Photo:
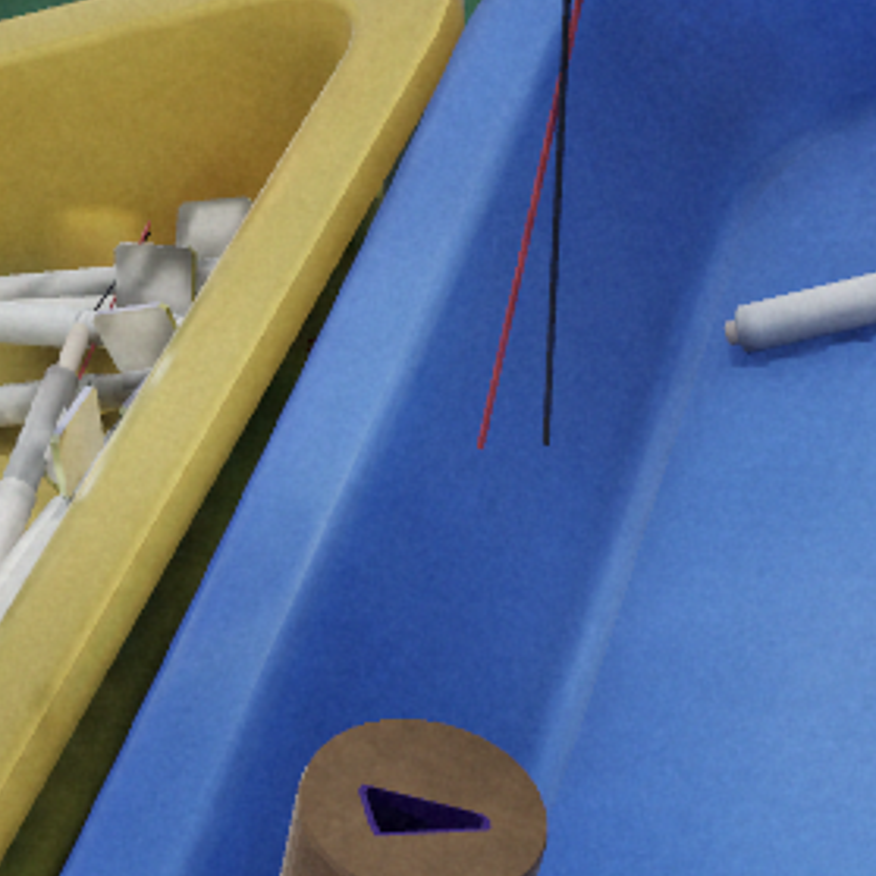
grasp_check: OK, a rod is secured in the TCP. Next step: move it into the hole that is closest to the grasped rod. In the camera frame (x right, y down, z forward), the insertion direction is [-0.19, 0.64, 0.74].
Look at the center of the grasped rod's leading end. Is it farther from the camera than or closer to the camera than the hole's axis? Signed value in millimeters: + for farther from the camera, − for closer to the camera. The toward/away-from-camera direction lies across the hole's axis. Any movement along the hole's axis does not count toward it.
3
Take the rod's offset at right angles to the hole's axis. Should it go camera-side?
Yes.
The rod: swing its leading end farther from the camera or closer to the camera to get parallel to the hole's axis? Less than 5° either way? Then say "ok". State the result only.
Farther
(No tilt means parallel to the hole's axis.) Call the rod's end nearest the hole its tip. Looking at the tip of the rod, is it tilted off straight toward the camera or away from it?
Toward
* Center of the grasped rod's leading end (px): (511, 450)
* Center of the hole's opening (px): (424, 807)
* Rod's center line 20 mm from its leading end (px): (597, 118)
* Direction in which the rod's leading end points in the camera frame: [-0.23, 0.79, 0.57]
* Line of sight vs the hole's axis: 45°
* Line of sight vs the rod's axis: 65°
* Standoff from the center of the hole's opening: 27 mm
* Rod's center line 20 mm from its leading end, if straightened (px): (584, 154)
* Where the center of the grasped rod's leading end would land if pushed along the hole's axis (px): (432, 775)
